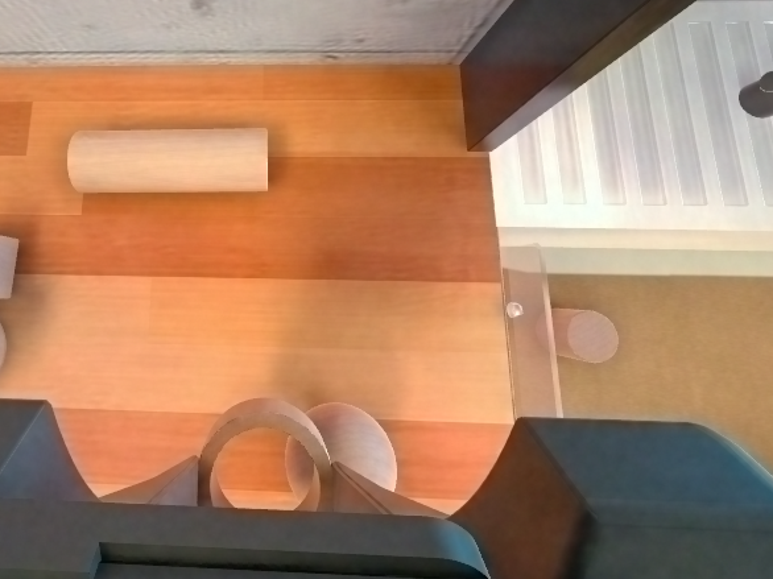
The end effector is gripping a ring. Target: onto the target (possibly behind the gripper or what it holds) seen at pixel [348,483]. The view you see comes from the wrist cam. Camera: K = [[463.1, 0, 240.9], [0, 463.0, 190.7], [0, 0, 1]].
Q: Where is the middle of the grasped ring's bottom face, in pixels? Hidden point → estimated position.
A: (264, 464)
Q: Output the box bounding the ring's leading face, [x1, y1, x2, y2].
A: [201, 397, 328, 534]
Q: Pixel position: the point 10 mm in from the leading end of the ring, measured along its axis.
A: (264, 478)
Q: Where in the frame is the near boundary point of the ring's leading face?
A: (251, 398)
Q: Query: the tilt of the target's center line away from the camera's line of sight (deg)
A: 22
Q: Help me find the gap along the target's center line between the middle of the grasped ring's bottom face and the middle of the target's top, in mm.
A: 8
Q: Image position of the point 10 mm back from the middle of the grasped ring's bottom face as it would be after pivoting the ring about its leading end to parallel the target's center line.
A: (264, 476)
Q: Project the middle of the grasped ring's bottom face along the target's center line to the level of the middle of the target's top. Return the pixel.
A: (264, 456)
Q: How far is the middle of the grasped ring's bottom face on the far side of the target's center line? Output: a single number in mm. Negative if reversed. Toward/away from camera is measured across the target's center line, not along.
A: -13
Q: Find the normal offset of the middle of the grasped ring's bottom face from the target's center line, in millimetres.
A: 29
